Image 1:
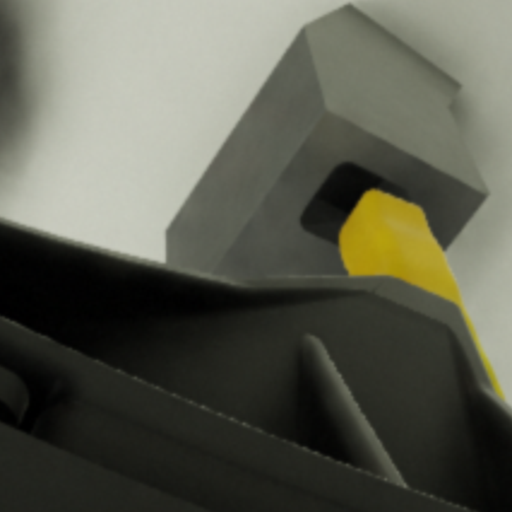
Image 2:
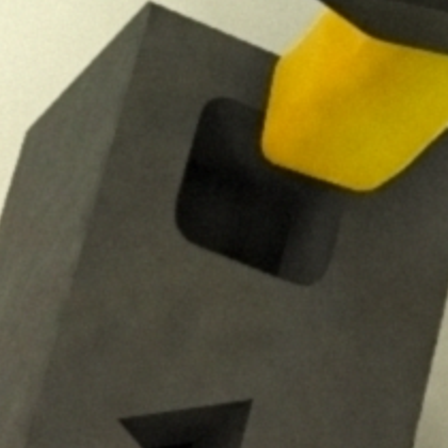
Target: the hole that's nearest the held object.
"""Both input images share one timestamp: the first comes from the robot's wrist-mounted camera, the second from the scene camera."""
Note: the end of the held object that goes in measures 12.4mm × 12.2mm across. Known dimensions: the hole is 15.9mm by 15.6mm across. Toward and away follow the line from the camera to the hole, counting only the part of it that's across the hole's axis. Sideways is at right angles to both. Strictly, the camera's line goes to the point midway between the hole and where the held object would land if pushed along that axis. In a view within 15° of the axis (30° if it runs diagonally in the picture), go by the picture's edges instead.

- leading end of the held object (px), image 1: (378, 217)
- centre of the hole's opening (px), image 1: (355, 210)
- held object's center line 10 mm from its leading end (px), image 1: (390, 250)
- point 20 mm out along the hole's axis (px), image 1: (373, 275)
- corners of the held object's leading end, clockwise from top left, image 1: (366, 181), (421, 203), (391, 251), (336, 230)
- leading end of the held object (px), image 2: (315, 131)
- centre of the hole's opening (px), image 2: (264, 191)
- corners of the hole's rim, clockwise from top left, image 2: (207, 87), (359, 150), (322, 297), (166, 233)
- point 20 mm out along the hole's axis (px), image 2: (355, 113)
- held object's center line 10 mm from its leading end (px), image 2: (363, 91)
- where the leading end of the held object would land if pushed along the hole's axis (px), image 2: (283, 158)
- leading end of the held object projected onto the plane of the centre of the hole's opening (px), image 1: (372, 195)
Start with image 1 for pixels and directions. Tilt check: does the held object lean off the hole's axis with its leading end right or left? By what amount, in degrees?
1° left
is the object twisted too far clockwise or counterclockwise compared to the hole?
counterclockwise
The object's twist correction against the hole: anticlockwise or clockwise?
The twist correction is clockwise.
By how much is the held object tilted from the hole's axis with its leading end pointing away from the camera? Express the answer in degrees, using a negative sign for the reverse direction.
-1
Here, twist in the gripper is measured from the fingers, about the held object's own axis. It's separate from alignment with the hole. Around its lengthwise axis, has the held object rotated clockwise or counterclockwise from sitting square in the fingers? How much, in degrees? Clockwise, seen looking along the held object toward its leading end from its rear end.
2° clockwise
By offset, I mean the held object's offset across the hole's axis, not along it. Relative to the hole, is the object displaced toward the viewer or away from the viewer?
Toward the viewer
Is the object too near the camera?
Yes
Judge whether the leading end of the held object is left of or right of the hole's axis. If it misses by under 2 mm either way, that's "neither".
right
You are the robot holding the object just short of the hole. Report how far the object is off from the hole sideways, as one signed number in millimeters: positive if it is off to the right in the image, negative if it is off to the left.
+3.6 mm
